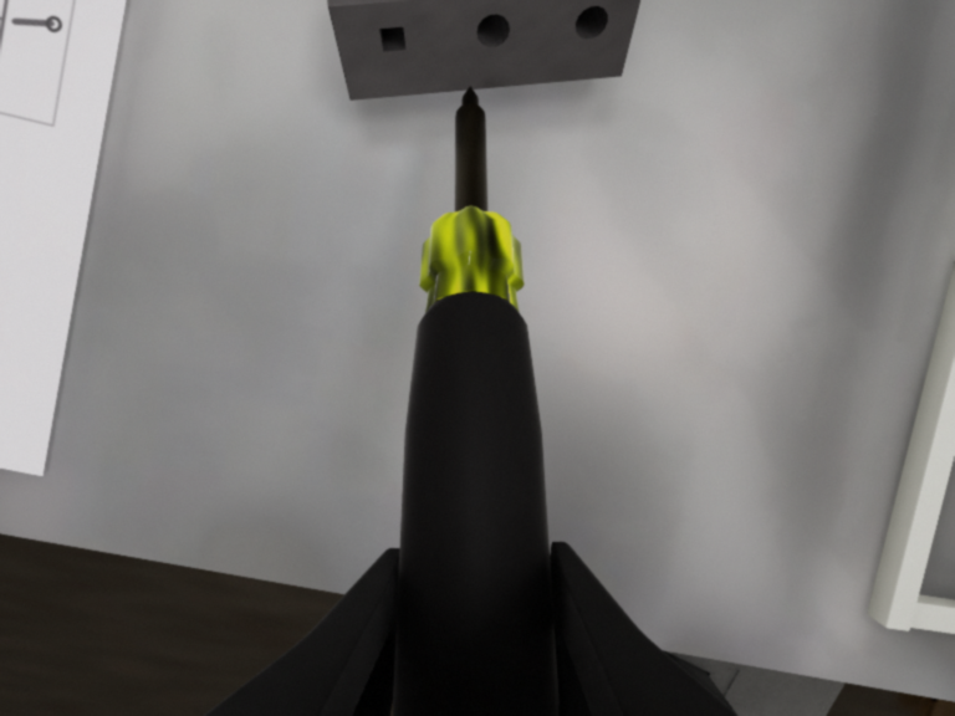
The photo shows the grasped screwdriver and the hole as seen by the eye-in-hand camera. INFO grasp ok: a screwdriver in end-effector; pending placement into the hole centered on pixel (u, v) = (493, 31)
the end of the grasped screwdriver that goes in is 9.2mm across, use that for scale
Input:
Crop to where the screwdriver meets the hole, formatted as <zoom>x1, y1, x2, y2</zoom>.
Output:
<zoom>350, 0, 560, 210</zoom>
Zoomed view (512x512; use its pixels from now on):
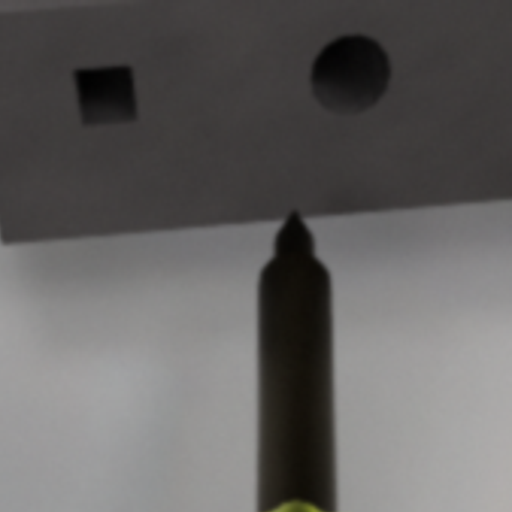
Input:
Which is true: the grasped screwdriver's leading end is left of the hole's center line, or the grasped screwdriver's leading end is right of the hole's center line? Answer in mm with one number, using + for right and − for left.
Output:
-10.7
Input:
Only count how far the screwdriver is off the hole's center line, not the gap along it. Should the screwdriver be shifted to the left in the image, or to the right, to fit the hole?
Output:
It should be shifted to the right.
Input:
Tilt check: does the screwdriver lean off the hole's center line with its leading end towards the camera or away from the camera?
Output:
away
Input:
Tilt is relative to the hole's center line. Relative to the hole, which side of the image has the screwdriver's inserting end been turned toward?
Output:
Right
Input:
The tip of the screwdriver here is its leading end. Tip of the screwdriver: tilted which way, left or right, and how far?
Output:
6° to the right
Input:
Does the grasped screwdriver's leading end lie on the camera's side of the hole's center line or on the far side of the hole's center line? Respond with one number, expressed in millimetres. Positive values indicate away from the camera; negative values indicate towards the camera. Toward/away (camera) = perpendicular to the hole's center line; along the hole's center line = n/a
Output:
4.7
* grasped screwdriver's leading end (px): (294, 208)
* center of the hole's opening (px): (350, 76)
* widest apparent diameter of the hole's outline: 84 px
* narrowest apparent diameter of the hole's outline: 75 px
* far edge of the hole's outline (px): (357, 113)
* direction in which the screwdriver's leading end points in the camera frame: [-0.01, -0.87, 0.49]
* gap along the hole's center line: 16.1 mm
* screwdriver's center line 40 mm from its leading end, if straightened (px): (336, 434)
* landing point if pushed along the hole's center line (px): (279, 130)
